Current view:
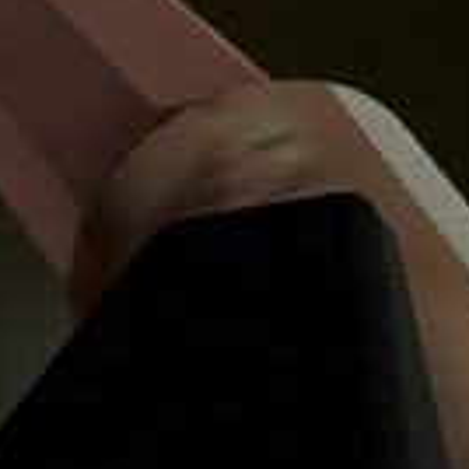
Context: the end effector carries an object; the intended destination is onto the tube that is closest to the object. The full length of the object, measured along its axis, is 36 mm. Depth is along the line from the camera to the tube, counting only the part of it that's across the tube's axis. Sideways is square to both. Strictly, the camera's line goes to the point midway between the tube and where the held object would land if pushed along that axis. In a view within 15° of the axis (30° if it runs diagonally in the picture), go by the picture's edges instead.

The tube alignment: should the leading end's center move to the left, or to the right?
Left
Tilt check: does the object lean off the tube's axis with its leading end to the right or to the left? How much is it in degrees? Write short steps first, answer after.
Leading end at (251, 243)
10 mm back along its center line: (307, 339)
If it were straight, that would be at (328, 324)
The difference has a component of 25.2 px to the left
At about 16.49 px/mm, that's 25.2 / 16.49 = 1.5 mm
Its rear end leans asin(1.5 / 10) = 9° that way, so its leading end points to the right
Final answer: Right, 9°
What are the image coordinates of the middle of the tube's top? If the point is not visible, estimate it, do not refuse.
(214, 218)
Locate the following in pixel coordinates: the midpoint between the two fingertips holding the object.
(415, 344)
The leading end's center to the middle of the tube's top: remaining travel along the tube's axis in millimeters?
4.4 mm
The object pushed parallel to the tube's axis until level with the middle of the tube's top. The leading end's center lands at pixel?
(221, 212)
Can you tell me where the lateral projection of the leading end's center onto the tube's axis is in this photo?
(244, 250)
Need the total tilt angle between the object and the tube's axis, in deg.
9°
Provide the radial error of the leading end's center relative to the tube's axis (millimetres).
0.7 mm
